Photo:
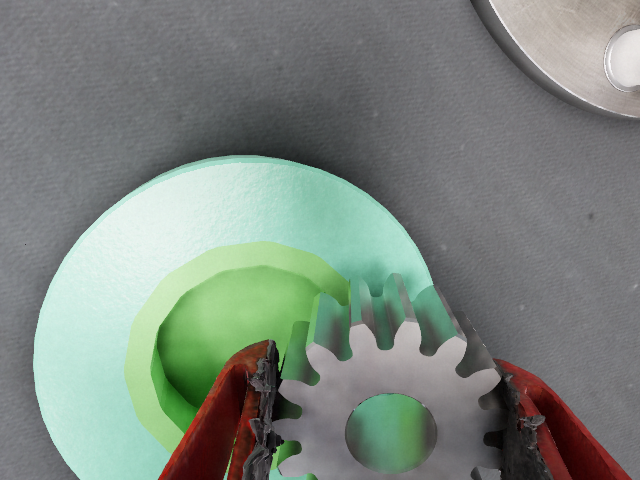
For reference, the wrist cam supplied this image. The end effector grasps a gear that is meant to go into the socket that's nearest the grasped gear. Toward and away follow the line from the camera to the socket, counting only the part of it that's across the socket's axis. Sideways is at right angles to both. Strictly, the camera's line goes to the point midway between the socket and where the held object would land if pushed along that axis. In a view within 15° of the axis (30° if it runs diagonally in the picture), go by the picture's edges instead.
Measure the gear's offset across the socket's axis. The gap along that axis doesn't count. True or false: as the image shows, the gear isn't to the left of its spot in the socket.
True

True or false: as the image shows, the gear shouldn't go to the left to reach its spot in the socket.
False

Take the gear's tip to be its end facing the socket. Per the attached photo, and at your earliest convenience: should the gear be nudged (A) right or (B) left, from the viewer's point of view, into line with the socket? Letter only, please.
B

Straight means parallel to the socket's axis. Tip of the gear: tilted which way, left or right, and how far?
15° to the right
